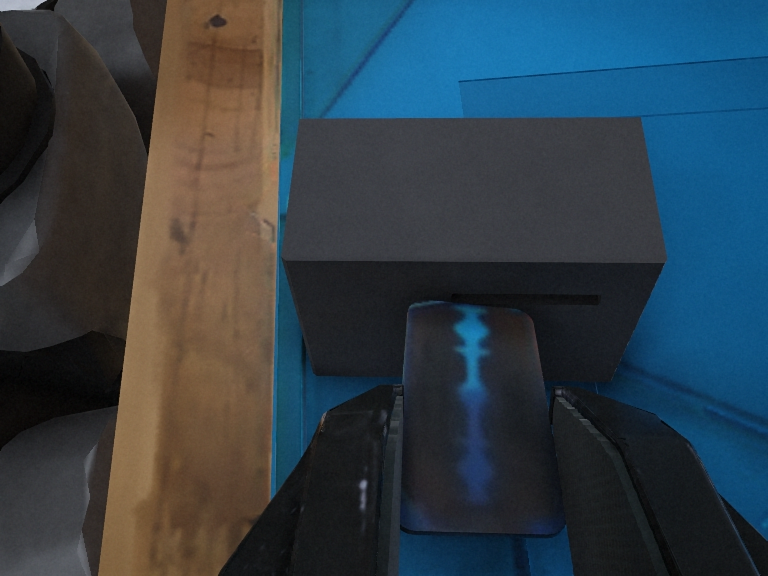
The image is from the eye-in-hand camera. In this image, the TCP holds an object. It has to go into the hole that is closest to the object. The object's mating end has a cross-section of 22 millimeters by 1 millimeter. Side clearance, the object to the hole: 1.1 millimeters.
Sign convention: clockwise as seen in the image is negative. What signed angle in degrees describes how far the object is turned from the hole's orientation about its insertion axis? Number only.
-7.9

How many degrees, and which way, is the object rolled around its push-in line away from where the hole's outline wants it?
7.9° clockwise.

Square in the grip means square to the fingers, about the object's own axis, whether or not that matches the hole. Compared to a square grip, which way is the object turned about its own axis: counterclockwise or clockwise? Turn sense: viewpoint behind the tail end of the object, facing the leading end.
clockwise

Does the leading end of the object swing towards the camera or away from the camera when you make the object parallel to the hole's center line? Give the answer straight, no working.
towards

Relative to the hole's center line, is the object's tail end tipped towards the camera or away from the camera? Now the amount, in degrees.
towards, 12.9°

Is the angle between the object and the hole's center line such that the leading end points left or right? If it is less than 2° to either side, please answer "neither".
neither

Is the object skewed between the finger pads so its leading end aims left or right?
right

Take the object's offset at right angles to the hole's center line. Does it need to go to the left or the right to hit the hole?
right

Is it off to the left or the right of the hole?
left

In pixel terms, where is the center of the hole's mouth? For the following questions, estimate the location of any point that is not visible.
[525, 299]

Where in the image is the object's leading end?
[470, 305]

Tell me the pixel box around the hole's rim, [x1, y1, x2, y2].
[450, 293, 602, 305]

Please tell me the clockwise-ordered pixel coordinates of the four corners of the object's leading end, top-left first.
[412, 296], [529, 309], [528, 313], [411, 300]

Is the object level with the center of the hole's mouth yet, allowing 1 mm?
yes

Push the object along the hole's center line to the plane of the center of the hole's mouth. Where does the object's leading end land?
[470, 300]

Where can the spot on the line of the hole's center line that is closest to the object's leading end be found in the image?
[525, 304]

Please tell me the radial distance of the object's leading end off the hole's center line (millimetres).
9 mm
